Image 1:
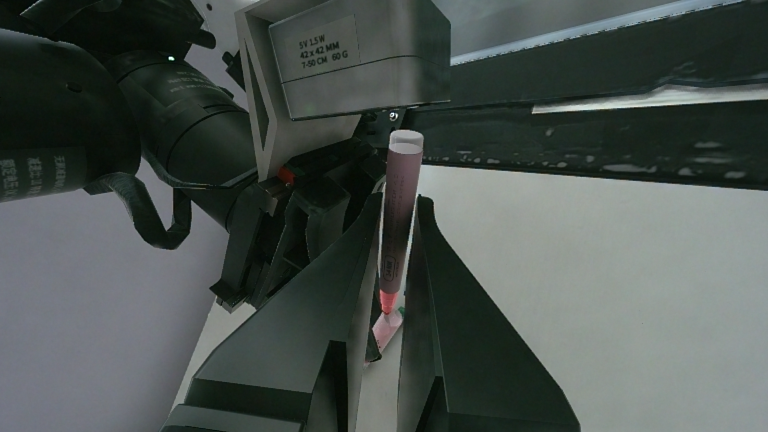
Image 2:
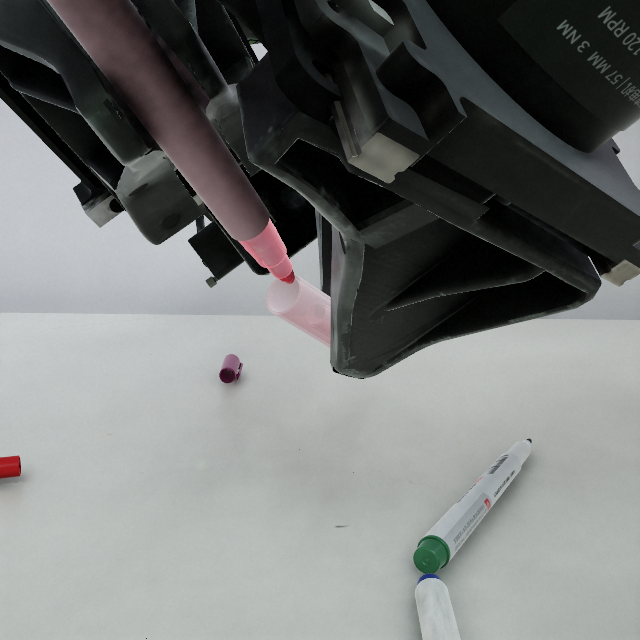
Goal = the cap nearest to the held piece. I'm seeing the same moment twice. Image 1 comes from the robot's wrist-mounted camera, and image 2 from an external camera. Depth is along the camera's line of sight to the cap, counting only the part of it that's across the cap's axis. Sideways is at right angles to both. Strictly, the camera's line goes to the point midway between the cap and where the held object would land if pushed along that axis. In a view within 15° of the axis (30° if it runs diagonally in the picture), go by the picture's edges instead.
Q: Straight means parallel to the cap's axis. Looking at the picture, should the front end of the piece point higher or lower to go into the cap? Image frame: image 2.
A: higher

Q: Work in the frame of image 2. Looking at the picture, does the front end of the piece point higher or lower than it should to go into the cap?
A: lower

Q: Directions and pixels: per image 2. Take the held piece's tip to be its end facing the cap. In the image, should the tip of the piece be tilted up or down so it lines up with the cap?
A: up

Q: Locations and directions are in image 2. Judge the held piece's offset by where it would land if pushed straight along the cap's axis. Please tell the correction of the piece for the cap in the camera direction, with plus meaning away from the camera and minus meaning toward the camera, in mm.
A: +1 mm

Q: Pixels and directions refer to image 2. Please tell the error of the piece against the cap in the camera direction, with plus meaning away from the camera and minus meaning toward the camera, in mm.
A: -1 mm

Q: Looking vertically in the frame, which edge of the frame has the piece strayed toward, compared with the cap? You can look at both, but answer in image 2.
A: The top edge

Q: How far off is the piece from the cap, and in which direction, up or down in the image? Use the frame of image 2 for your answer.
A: 4 mm up

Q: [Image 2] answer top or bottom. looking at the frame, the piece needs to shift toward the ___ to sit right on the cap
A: bottom

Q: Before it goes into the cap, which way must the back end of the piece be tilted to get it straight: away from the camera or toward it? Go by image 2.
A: The back end must be tilted 4.5° away from the camera.

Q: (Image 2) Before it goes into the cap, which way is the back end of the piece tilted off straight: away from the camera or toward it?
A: The back end is tilted 4.5° toward the camera.

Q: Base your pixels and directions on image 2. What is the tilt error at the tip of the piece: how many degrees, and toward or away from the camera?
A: 4.5° away from the camera
